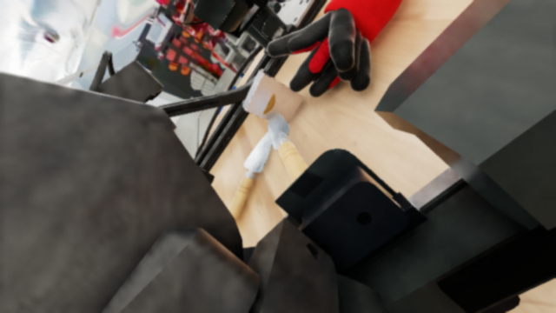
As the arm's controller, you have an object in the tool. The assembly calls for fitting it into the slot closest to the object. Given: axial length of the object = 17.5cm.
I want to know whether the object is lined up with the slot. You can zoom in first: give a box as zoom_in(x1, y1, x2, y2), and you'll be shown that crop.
zoom_in(220, 60, 320, 160)
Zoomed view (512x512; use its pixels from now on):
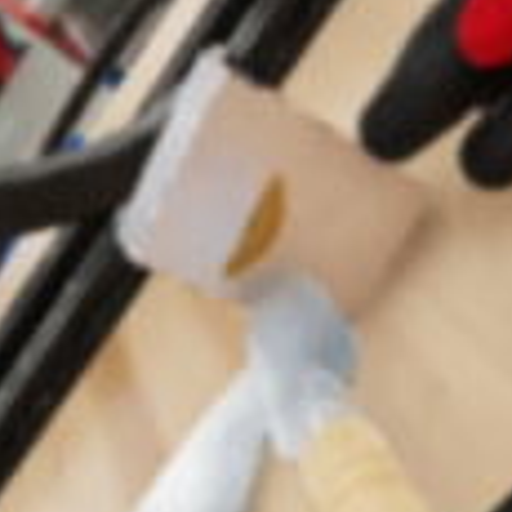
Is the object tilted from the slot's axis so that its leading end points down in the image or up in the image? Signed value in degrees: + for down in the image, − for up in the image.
0
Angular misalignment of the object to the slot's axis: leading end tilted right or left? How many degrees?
Right, 4°
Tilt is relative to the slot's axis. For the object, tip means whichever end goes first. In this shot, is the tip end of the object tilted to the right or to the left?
It's tilted to the right.
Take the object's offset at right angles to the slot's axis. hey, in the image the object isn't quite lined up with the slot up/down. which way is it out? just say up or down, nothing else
down
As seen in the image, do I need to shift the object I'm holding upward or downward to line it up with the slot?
upward
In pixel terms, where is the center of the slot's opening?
x=261, y=231
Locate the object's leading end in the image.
x=258, y=279
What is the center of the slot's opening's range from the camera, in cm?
25.9 cm
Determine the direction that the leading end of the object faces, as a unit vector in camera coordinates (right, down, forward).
[-0.25, -0.58, 0.78]
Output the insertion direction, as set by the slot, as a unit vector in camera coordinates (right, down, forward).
[-0.32, -0.56, 0.76]
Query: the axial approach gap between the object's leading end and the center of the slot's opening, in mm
2.0 mm
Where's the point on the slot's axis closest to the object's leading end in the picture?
x=263, y=234
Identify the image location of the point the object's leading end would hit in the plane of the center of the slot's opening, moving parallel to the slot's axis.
x=256, y=276
